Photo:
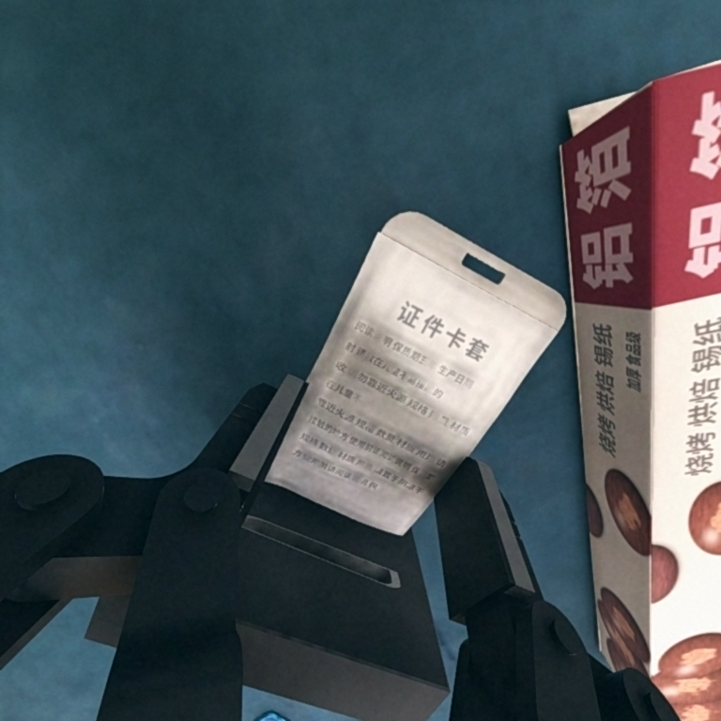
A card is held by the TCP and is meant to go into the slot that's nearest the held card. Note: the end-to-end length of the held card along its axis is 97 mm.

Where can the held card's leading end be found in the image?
x=334, y=509
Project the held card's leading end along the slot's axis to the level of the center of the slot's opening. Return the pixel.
x=319, y=535
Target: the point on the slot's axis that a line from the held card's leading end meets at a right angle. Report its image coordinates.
x=332, y=522
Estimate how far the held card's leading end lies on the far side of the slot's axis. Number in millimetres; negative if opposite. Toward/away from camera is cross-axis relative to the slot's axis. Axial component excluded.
5.9
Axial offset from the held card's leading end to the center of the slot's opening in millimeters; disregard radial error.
12.8 mm
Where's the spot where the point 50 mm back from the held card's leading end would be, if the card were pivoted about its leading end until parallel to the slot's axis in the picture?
x=402, y=393
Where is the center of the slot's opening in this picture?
x=316, y=549
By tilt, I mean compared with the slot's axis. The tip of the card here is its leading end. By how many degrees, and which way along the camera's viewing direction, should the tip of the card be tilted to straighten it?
4.7° toward the camera
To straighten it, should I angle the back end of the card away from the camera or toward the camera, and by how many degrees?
Away from the camera, 4.7 degrees
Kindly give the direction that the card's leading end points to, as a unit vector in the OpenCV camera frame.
[-0.44, 0.84, 0.31]
